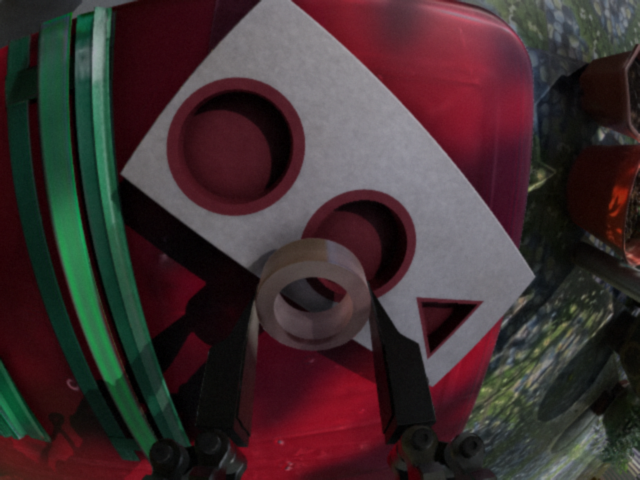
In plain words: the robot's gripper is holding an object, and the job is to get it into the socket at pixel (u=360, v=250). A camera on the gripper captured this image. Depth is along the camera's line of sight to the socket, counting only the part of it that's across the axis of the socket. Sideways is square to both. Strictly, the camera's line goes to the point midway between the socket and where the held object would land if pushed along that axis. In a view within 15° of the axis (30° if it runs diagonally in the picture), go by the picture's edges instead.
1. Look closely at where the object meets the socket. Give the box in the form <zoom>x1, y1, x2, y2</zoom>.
<zoom>140, 110, 440, 410</zoom>
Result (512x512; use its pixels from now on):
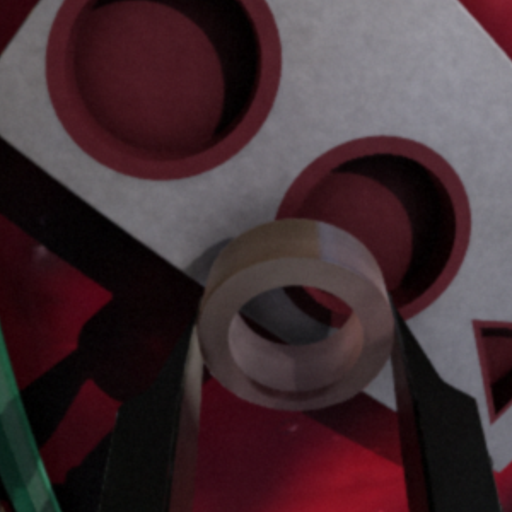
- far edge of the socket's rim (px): [409, 303]
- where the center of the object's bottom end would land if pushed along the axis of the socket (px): [289, 282]
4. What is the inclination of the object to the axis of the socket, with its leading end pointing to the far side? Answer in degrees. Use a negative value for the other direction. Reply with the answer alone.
-1
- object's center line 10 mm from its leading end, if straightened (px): [303, 319]
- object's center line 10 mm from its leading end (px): [295, 323]
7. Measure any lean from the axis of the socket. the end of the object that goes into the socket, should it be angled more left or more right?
left
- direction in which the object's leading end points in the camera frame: [-0.02, -0.44, 0.90]
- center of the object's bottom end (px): [295, 298]
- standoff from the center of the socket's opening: 8.4 mm
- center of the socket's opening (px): [376, 239]
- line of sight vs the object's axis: 34°
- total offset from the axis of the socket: 24.0 mm
